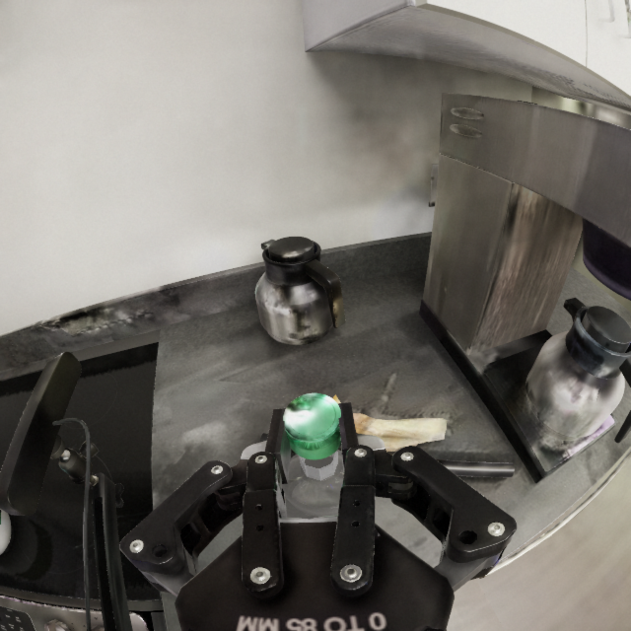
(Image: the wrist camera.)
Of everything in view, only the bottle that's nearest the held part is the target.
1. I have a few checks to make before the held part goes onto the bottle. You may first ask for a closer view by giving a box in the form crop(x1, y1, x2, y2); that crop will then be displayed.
crop(260, 410, 380, 530)
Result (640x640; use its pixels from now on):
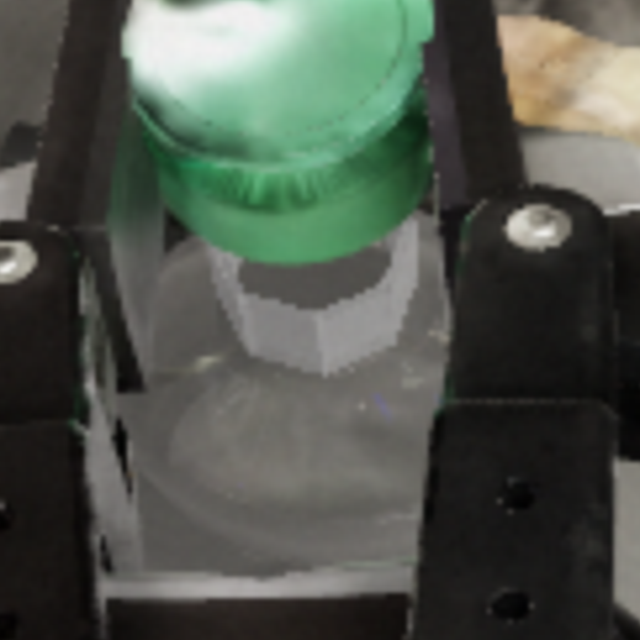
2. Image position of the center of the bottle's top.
(310, 230)
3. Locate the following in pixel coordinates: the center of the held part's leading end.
(297, 136)
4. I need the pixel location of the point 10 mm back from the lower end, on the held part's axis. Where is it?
(286, 84)
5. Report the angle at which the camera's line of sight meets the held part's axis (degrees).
32
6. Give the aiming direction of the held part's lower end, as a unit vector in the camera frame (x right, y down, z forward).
[0.11, 0.79, 0.60]
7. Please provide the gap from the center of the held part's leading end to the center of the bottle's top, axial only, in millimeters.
32.8
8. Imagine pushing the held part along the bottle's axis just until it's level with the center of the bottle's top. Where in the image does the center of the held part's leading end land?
(313, 274)
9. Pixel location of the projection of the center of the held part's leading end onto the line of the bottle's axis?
(294, 88)
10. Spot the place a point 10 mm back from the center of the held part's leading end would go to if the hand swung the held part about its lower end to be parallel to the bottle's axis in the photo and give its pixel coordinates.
(291, 86)
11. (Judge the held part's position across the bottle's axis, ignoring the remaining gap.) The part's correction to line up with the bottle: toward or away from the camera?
Away
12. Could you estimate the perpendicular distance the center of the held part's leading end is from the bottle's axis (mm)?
6.0
